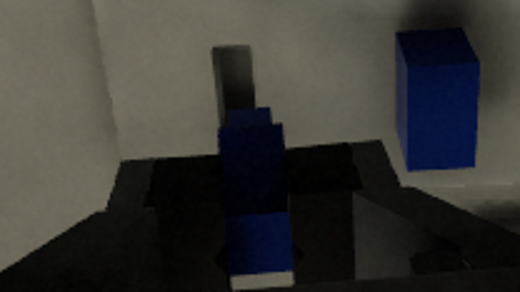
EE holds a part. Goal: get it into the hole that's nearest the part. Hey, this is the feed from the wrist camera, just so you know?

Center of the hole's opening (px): (235, 91)
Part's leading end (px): (254, 158)
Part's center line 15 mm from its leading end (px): (257, 205)
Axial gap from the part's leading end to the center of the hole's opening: 25.3 mm
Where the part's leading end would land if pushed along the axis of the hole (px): (259, 90)

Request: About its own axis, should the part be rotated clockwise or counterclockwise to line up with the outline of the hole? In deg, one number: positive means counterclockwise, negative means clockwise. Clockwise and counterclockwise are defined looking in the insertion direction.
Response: 0.1

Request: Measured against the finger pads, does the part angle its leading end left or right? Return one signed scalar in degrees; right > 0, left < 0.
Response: 0.1

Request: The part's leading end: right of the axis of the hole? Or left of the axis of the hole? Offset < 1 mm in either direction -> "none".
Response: Right

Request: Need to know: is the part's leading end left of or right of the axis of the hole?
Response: Right

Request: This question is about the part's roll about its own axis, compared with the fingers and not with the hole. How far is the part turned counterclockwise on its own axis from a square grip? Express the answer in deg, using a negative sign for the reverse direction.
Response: 0.4

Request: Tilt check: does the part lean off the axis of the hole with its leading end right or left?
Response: Left

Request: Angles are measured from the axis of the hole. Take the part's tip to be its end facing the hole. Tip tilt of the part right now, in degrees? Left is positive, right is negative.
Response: +2.9°

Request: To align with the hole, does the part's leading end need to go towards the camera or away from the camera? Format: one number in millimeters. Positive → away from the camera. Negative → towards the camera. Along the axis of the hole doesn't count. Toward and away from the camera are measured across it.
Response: 0.8

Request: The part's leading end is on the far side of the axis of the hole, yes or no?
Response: No
